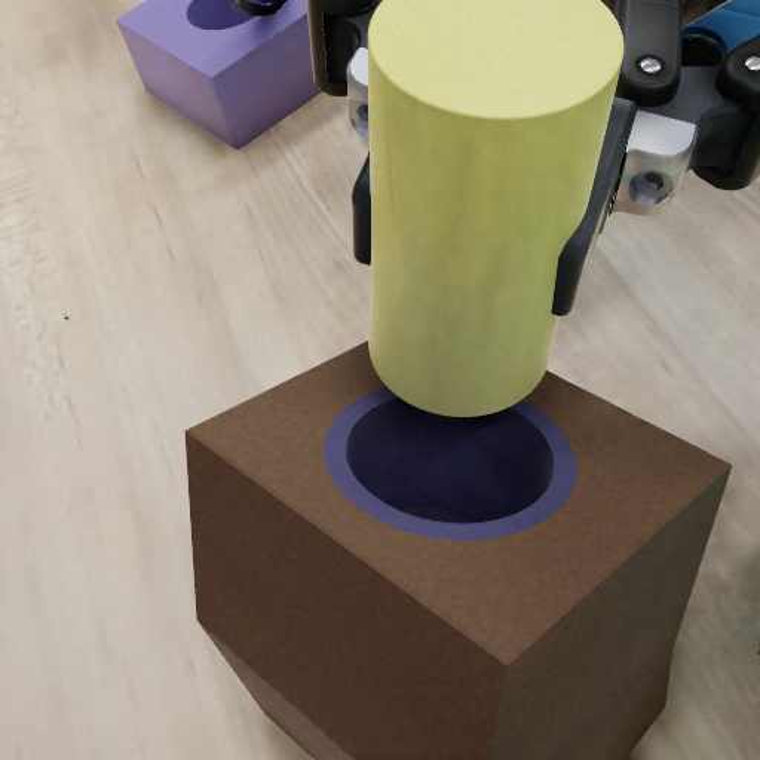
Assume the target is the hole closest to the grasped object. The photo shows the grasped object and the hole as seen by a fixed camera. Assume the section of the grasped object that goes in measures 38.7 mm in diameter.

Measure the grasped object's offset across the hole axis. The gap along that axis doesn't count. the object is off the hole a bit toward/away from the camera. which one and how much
away, 23.7 mm
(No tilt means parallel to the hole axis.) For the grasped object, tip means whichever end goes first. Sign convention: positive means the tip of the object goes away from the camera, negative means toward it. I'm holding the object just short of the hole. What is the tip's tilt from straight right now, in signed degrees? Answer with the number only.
20
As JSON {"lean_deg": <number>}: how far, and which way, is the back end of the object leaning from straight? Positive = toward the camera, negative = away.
{"lean_deg": 20}
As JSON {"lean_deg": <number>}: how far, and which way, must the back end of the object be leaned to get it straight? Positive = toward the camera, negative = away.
{"lean_deg": -20}
